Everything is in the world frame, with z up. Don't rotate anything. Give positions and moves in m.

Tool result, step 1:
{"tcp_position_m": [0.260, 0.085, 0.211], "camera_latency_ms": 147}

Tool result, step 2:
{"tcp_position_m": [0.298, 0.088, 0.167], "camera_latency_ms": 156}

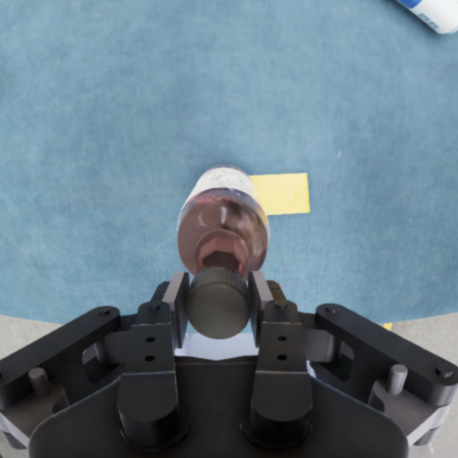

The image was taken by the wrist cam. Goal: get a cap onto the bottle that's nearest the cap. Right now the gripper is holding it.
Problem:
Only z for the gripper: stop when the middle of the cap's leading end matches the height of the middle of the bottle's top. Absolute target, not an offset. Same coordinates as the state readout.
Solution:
[0.298, 0.088, 0.162]
